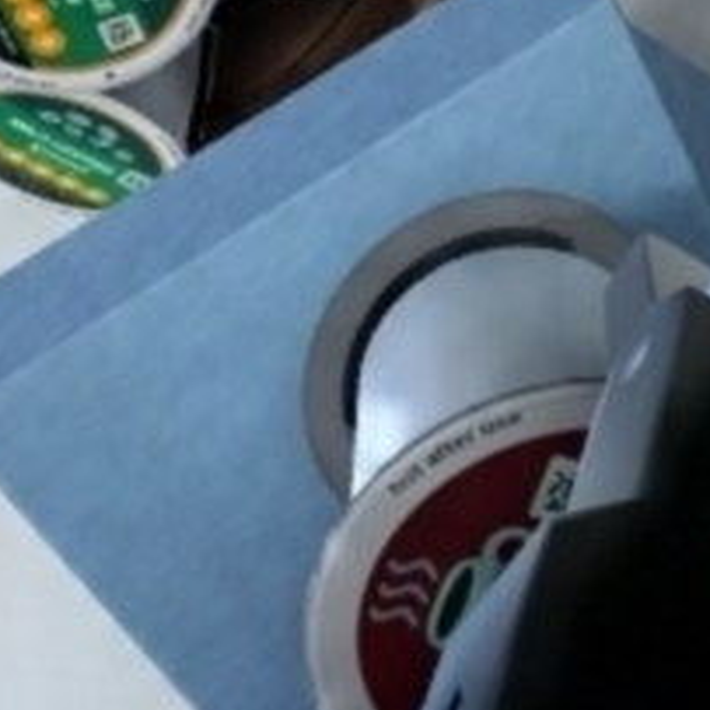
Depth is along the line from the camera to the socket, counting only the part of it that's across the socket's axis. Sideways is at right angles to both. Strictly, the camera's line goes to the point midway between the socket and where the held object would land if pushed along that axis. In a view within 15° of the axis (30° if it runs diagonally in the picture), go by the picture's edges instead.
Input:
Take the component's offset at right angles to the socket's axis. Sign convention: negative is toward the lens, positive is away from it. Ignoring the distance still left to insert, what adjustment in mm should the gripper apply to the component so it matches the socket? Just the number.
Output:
3.1
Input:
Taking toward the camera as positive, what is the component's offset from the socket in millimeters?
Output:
3.1 mm
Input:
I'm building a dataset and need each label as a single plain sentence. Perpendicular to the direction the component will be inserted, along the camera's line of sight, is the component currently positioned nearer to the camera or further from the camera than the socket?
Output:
It is positioned nearer to the camera.
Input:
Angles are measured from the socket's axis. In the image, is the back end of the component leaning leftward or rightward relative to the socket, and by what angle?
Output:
Leftward, 11°
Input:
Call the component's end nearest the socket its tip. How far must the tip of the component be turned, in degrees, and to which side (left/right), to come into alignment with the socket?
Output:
11 degrees, left
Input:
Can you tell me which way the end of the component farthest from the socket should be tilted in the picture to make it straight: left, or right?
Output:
Right
